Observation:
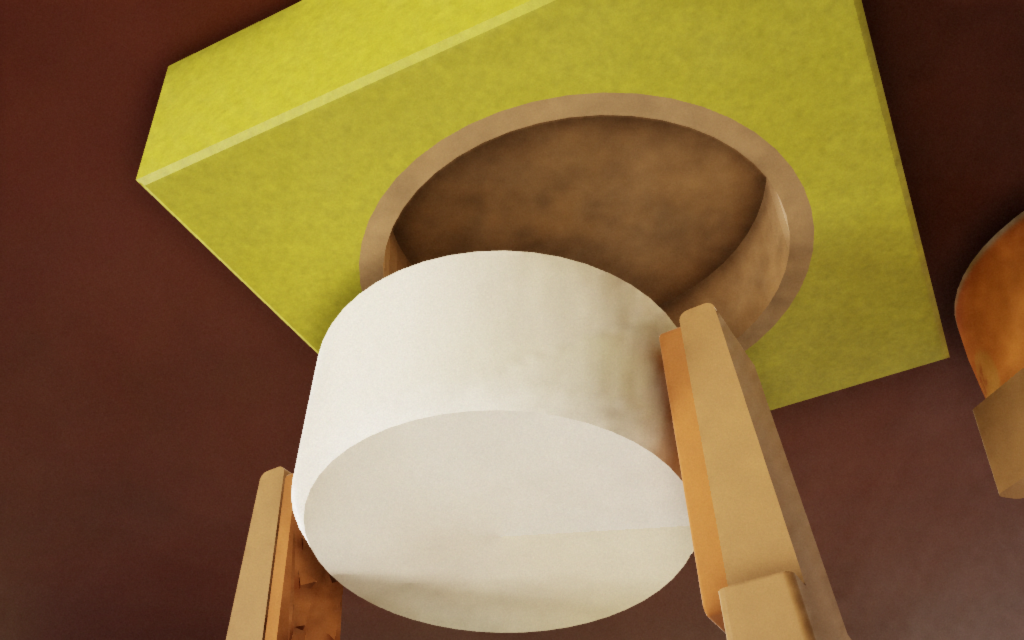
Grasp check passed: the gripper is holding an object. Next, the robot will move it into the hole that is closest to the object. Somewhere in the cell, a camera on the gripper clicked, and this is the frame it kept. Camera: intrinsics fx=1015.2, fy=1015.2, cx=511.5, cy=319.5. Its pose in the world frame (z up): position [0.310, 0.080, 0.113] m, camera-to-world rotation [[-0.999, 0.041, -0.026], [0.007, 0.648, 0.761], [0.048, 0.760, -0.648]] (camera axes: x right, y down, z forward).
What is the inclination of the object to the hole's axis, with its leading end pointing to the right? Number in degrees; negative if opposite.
3
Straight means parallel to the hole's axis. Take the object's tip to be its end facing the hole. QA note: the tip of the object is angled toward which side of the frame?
Right
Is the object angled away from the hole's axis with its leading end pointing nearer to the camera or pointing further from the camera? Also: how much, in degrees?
Further, 5°
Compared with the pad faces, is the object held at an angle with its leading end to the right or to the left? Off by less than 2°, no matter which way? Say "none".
none
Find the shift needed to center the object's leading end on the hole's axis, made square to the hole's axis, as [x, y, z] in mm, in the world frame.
[-11.2, -14.9, 0.0]
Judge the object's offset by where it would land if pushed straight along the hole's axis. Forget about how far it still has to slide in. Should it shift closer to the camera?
Yes
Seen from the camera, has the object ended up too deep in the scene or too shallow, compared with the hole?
Too deep
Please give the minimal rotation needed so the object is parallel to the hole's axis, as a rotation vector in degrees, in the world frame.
[-5, -4, 0]
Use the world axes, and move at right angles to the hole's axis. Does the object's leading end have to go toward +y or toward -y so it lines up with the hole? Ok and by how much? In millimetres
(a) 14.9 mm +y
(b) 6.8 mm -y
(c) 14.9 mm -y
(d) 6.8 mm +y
c
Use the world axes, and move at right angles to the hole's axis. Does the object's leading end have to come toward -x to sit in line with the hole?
Yes
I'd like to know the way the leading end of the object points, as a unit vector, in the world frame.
[-0.06, 0.08, -0.99]
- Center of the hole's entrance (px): (586,276)
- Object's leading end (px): (504,391)
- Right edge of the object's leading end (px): (692,382)
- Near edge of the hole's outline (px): (580,116)
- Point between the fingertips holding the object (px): (492,426)
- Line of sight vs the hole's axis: 48°
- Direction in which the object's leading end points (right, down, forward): [0.01, -0.71, 0.71]
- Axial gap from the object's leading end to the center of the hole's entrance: 7.0 mm
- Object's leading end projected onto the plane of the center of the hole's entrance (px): (502,351)
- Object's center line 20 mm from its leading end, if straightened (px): (511,520)
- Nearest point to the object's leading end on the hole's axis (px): (591,317)
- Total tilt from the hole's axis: 6°
